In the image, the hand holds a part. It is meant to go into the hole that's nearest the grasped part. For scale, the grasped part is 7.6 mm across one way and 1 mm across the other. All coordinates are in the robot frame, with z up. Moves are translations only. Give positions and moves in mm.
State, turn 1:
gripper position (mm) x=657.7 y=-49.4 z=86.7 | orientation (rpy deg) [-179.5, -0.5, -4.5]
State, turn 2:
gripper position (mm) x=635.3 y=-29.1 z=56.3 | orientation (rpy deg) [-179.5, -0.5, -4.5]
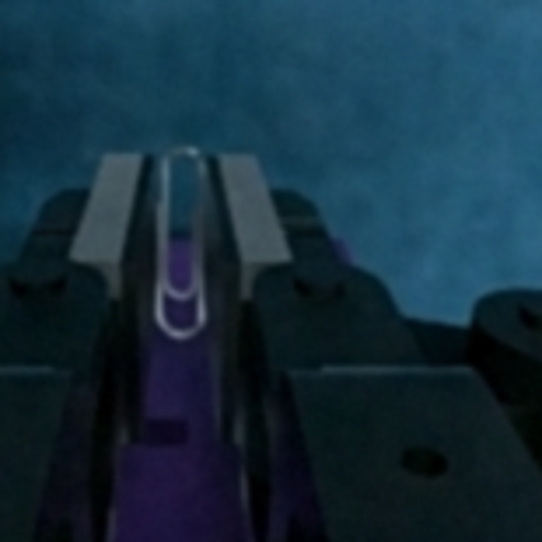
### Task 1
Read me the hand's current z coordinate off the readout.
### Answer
56.3 mm
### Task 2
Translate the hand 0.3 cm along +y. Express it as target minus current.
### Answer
x=0.0 y=3.0 z=0.0
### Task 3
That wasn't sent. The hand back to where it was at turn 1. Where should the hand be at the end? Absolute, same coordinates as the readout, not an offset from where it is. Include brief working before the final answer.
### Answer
Now at x=635.3 y=-29.1 z=56.3
Move by x=22.4 y=-20.3 z=30.4
x: 635.3 + 22.4 = 657.7
y: -29.1 - 20.3 = -49.4
z: 56.3 + 30.4 = 86.7
Answer: x=657.7 y=-49.4 z=86.7
